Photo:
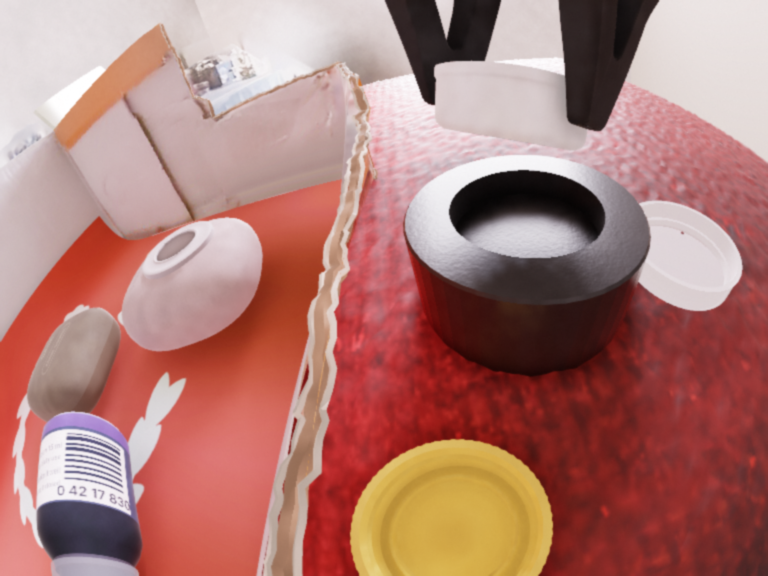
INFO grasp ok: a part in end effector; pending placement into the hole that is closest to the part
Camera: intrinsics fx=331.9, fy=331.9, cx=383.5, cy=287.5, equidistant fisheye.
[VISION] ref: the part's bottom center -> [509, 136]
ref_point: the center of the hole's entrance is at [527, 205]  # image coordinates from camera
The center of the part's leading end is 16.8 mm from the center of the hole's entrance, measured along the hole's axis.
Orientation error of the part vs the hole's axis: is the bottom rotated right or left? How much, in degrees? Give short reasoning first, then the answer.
Bottom at [509, 136]
10 mm back along its center line: [513, 92]
If it were straight, that would be at [505, 93]
The difference has a component of 8.5 px right
At about 4.61 px/mm, that's 8.5 / 4.61 = 1.8 mm
Its back end leans asin(1.8 / 10) = 10° that way, so its bottom points left
Answer: left, 10°
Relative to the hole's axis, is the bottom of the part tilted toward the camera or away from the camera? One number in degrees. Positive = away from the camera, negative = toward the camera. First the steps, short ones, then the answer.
If it were straight, the part would be seen about 69° from end-on
It's seen about 87° from end-on
Its back end leans 87 - 69 = 18° away from the camera, so its bottom points toward the camera
Answer: -18
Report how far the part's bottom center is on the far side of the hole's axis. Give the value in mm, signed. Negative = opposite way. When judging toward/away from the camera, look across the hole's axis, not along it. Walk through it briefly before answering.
Bottom at [509, 136], hole at [527, 205]
Gap along the axis ≈ 16.8 mm
Pushed straight in, it lands at [513, 199]
Its miss has a component of 5.5 px away from the camera
Scale that way ≈ 2.15 px/mm
Offset = 5.5 / 2.15 = 2.6 mm
Answer: 2.6
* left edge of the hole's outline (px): [449, 205]
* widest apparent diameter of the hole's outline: 156 px
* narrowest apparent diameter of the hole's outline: 88 px
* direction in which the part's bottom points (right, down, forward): [-0.03, 0.86, 0.51]
